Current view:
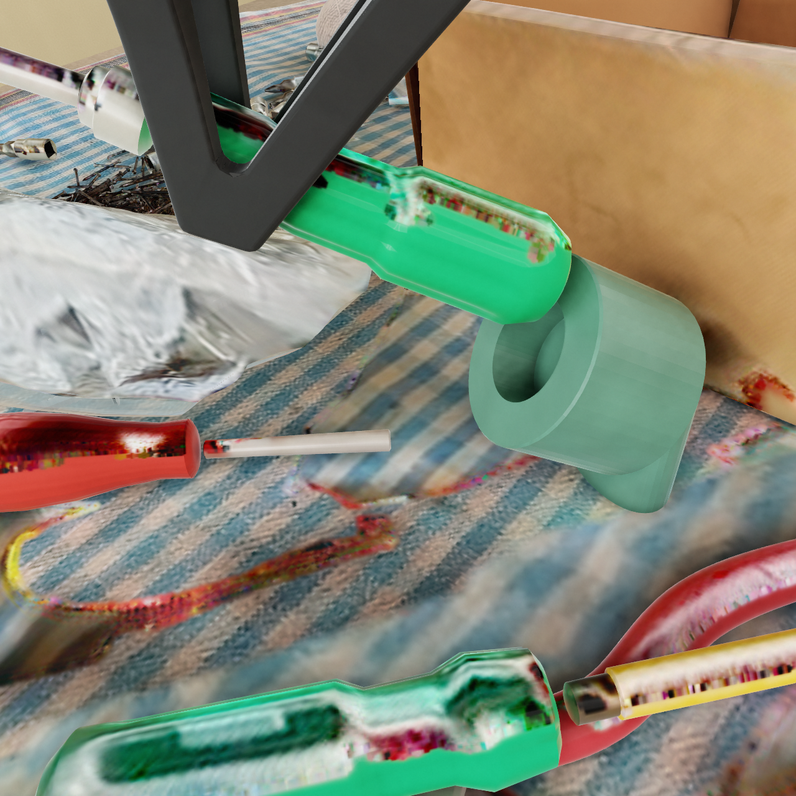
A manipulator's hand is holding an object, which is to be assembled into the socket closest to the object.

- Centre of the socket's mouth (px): (526, 348)
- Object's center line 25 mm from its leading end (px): (444, 240)
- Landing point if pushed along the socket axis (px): (566, 285)
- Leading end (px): (553, 279)
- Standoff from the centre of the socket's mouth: 3.8 mm

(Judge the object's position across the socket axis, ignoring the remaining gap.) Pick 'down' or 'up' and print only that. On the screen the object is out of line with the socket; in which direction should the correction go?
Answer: down

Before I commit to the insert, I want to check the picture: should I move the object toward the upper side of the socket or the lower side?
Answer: Move it toward the lower side in the picture.

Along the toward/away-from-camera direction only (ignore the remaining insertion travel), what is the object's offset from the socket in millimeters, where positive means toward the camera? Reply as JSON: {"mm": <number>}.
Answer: {"mm": 5.0}

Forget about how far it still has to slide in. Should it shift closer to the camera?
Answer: No

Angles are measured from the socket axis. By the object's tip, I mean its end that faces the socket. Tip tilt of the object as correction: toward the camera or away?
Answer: As correction, the tip should be tilted 12° away from the camera.
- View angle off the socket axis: 55°
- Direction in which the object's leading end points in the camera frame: [0.93, 0.28, 0.24]
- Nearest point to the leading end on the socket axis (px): (512, 343)
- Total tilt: 12°
